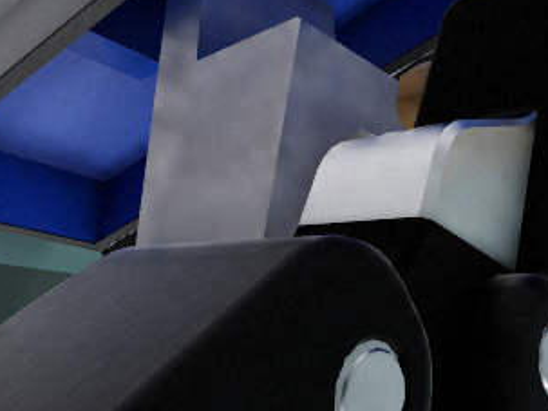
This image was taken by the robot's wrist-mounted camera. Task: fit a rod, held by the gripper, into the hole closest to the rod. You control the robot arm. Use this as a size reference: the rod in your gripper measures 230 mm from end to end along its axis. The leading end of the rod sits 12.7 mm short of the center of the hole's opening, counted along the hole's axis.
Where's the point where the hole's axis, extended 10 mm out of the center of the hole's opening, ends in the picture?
(419, 160)
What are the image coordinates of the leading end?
(421, 107)
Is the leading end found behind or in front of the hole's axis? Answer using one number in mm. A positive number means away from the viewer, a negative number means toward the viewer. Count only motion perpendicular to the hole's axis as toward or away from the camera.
0.2
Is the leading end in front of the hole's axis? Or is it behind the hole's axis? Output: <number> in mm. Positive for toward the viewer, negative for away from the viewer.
-0.2
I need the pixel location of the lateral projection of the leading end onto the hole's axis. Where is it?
(433, 156)
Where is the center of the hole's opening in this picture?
(369, 172)
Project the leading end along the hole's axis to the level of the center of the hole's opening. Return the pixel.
(358, 126)
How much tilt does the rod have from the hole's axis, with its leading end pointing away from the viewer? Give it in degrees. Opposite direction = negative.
8
